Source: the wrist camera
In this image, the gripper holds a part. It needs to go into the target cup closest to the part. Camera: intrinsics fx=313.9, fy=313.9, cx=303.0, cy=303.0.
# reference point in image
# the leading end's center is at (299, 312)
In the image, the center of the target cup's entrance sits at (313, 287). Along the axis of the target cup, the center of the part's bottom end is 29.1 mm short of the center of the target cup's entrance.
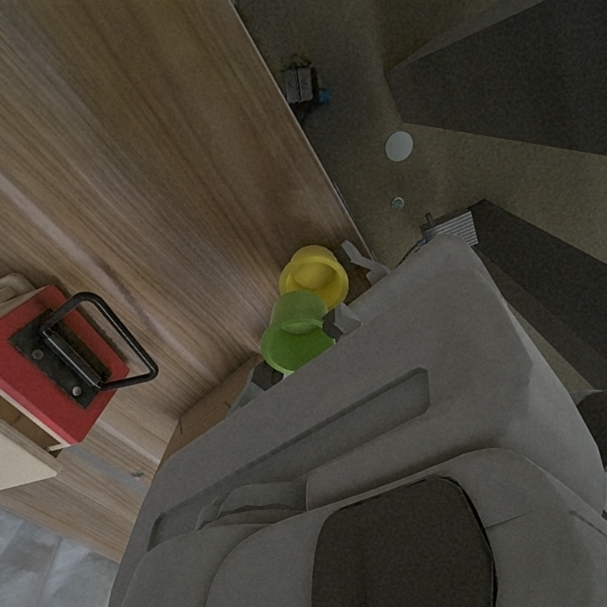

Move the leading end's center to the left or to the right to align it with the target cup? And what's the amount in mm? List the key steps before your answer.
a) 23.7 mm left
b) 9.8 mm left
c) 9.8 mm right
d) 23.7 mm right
Leading end at (299, 312), target cup at (313, 287)
Gap along the axis ≈ 29.1 mm
Pushed straight in, it lands at (301, 292)
Its miss has a component of 12.3 px to the left
Scale that way ≈ 1.26 px/mm
Offset = 12.3 / 1.26 = 9.8 mm
Answer: c
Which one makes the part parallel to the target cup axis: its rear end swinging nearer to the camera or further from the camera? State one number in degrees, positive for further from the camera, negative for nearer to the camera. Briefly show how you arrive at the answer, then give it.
If it were straight, the part would be seen about 34° from end-on
It's seen about 37° from end-on
Its rear end leans 37 - 34 = 3° further from the camera, so its leading end points nearer to the camera
Answer: -3
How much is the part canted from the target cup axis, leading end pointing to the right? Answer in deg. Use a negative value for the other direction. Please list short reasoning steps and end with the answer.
Leading end at (299, 312)
30 mm back along its center line: (301, 341)
If it were straight, that would be at (298, 338)
The difference has a component of 2.9 px to the right
At about 1.56 px/mm, that's 2.9 / 1.56 = 1.9 mm
Its rear end leans asin(1.9 / 30) = 4° that way, so its leading end points to the left
Answer: -4
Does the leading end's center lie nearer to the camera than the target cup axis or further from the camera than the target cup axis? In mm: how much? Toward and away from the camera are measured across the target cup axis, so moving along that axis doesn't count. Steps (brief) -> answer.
Leading end at (299, 312), target cup at (313, 287)
Gap along the axis ≈ 29.1 mm
Pushed straight in, it lands at (301, 292)
Its miss has a component of 5.3 px further from the camera
Scale that way ≈ 1.1 px/mm
Offset = 5.3 / 1.1 = 4.8 mm
Answer: further, 4.8 mm
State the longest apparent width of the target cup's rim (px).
56 px
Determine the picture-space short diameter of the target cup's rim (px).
49 px
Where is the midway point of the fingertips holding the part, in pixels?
(302, 342)
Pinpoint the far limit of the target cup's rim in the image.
(312, 311)
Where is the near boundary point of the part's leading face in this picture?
(300, 289)
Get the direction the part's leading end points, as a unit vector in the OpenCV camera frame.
[-0.03, -0.58, 0.81]
